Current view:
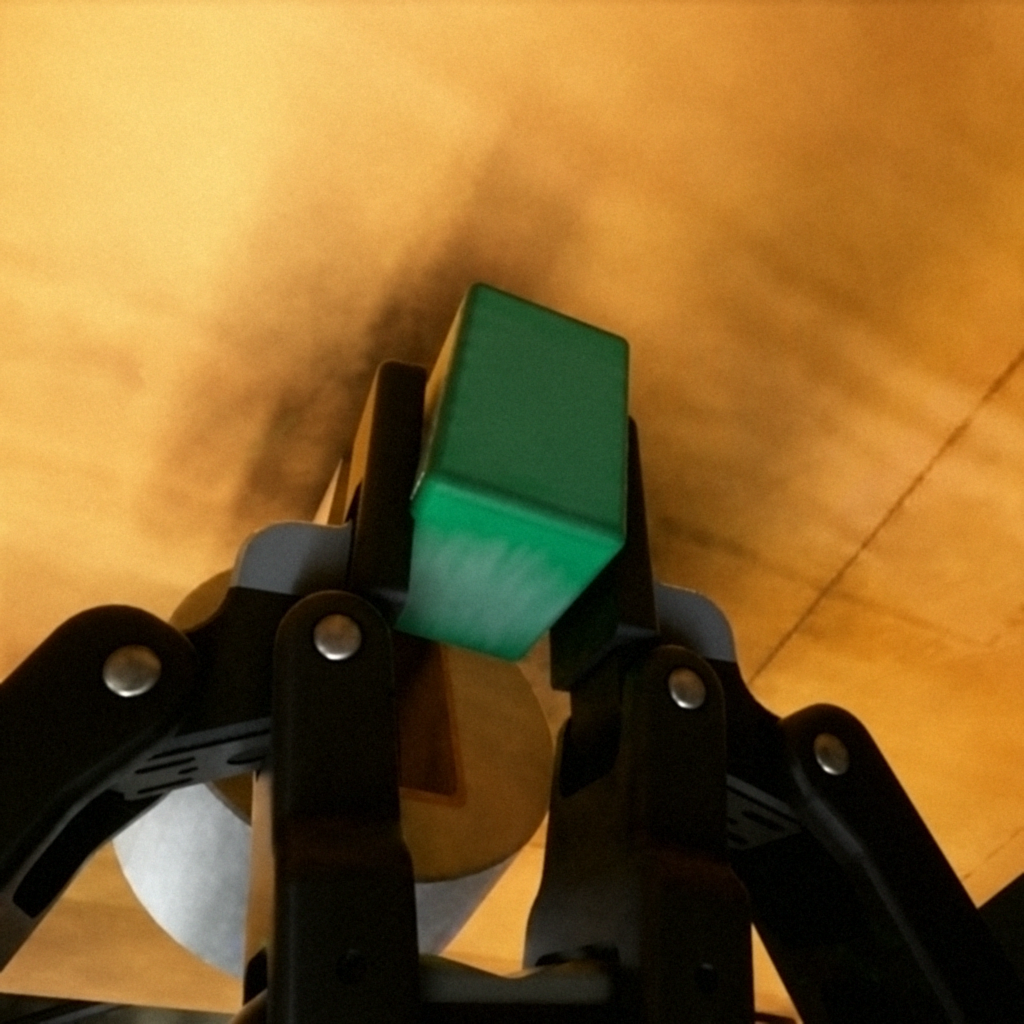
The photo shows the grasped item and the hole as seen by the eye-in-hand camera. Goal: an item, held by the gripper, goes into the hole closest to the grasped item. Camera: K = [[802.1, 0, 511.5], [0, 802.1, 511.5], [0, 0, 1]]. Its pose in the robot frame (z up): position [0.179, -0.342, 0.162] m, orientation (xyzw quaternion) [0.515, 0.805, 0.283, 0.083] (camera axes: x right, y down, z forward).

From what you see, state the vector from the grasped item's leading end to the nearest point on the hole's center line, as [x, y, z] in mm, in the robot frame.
[0.0, -0.2, 0.2]

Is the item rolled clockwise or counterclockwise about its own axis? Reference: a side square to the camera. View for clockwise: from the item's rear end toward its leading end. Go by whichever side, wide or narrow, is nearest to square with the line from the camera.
Counterclockwise

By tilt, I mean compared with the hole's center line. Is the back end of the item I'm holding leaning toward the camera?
Yes.

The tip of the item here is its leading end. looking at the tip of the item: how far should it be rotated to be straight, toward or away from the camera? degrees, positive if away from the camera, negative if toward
-24°

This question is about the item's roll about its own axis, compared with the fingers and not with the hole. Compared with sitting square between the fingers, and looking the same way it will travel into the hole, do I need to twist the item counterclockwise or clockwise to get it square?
counterclockwise

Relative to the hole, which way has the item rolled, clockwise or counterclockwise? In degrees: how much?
6° clockwise

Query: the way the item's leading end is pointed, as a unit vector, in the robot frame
[0.91, 0.14, -0.38]

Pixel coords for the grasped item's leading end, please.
(459, 542)

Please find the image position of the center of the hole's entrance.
(376, 688)

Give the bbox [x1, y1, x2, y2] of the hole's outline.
[291, 595, 459, 798]

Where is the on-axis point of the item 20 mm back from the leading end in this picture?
(502, 469)

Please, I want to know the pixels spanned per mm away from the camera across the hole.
3.7

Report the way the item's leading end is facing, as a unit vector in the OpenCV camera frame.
[-0.36, 0.55, 0.75]

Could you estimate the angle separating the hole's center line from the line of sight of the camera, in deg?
50

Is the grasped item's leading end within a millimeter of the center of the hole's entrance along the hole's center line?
No

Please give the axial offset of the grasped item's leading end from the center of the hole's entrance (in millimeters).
35

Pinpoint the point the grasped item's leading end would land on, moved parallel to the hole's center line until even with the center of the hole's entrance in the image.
(377, 688)

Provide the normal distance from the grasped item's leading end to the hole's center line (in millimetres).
0
